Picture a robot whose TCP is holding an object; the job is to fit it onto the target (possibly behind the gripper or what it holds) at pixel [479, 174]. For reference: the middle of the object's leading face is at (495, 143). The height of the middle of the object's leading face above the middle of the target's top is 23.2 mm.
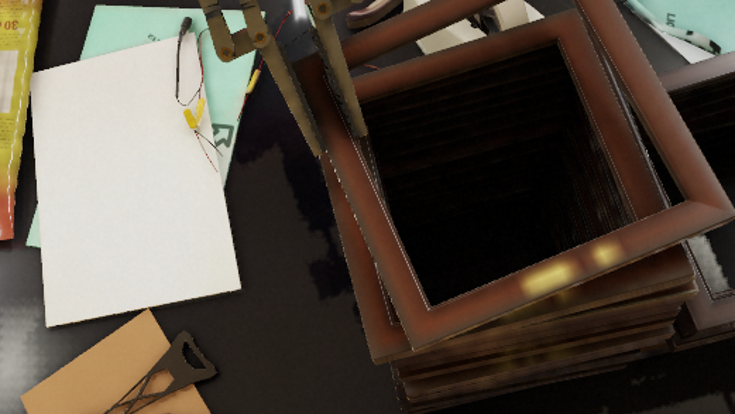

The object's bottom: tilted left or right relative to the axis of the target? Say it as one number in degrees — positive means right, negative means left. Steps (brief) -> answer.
Bottom at (495, 143)
10 mm back along its center line: (497, 137)
If it were straight, that would be at (496, 134)
The difference has a component of 1.1 px right
At about 1.89 px/mm, that's 1.1 / 1.89 = 0.6 mm
Its tail end leans asin(0.6 / 10) = 3° that way, so its bottom points left
So: -3
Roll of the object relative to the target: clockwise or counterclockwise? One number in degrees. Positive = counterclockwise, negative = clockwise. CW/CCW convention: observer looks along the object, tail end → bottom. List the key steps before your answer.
Across its bottom, its midline runs from (350, 206) to (645, 78)
Matched to the target, that would run from (343, 187) to (655, 97)
So it's rolled about 8° counterclockwise
So: 8
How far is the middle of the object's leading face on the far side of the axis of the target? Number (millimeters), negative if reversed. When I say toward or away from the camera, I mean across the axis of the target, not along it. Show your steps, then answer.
Bottom at (495, 143), target at (479, 174)
Gap along the axis ≈ 23.2 mm
Pushed straight on, it lands at (494, 162)
Its miss has a component of 12.1 px away from the camera
Scale that way ≈ 1.54 px/mm
Offset = 12.1 / 1.54 = 7.9 mm
So: 7.9
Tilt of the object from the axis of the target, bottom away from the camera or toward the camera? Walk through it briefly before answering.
Bottom at (495, 143)
10 mm back along its center line: (497, 137)
If it were straight, that would be at (496, 134)
The difference has a component of 2.2 px toward the camera
At about 1.63 px/mm, that's 2.2 / 1.63 = 1.3 mm
Its tail end leans asin(1.3 / 10) = 7° that way, so its bottom points away from the camera
So: away
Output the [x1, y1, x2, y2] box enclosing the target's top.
[302, 6, 696, 360]
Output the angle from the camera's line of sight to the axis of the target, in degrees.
26°
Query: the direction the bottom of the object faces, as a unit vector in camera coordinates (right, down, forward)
[0.18, 0.22, 0.96]
